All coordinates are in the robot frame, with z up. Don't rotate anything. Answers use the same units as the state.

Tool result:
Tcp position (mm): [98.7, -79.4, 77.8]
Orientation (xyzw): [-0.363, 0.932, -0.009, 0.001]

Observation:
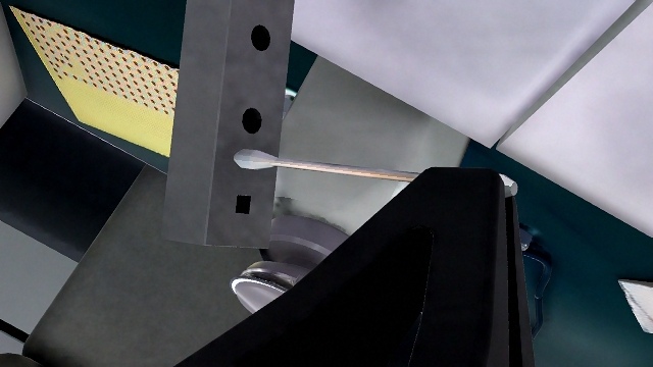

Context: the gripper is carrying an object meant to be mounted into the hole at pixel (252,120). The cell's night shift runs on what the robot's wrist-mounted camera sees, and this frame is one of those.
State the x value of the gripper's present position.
98.7 mm
